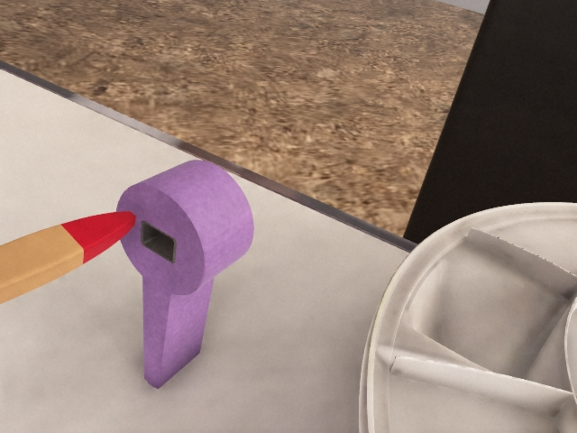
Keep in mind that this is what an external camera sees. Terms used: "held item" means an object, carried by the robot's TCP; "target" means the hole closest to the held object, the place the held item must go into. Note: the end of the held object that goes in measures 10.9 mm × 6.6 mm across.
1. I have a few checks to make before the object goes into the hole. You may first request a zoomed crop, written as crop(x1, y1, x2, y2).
crop(10, 100, 240, 330)
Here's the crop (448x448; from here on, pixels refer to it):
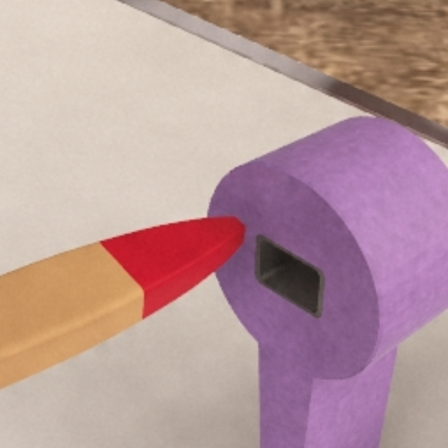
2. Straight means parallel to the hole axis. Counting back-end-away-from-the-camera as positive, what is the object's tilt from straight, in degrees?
6 degrees
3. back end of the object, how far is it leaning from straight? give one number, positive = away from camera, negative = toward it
+6°
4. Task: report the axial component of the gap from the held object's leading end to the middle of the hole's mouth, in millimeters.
3 mm
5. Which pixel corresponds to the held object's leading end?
[238, 230]
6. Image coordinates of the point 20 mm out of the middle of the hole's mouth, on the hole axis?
[186, 335]
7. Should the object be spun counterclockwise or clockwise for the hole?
Counterclockwise
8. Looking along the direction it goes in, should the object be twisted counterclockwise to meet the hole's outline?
Yes.
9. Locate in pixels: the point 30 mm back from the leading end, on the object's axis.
[49, 310]
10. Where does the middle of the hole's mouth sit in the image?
[288, 276]
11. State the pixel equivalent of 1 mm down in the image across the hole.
6.4
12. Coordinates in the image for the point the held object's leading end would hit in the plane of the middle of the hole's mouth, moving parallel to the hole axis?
[255, 221]
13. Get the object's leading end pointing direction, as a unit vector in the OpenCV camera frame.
[0.63, -0.35, 0.69]
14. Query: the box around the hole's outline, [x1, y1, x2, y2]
[259, 237, 320, 315]
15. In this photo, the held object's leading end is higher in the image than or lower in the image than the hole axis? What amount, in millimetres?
higher, 10 mm
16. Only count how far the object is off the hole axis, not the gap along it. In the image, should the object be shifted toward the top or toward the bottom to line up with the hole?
Toward the bottom
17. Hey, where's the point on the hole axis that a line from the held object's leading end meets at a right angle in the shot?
[272, 285]
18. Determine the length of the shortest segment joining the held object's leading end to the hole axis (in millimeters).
10 mm
